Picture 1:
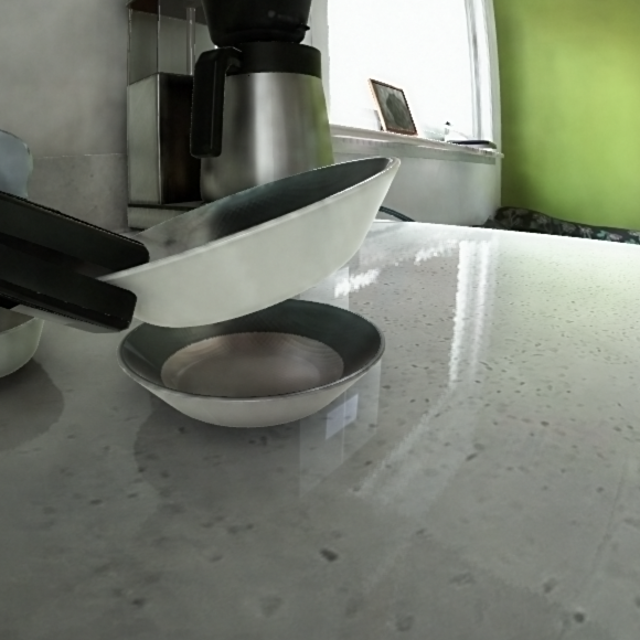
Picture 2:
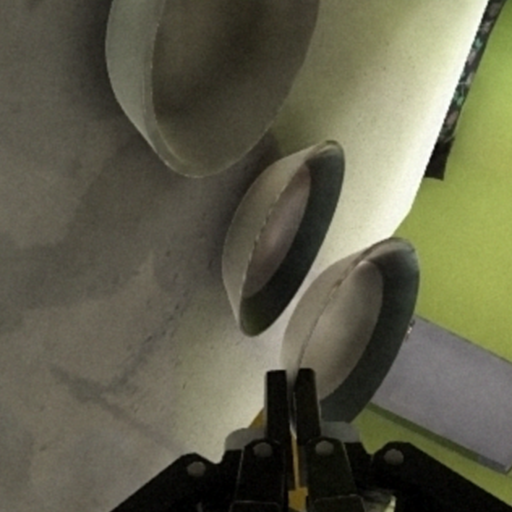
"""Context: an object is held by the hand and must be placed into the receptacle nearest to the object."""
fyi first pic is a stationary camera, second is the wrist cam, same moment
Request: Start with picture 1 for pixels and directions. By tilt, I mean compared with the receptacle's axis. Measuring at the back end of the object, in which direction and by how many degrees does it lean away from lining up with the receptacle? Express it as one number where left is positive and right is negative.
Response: +17.3°

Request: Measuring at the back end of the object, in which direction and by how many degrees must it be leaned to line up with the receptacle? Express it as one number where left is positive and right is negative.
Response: -17.3°

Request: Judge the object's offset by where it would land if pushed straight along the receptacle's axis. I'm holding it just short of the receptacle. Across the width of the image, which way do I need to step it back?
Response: To the left.

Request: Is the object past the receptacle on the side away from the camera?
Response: No

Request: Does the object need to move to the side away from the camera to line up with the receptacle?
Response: Yes

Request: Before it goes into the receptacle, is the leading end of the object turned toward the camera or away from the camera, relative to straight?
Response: away

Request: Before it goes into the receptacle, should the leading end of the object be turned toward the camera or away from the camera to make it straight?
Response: toward
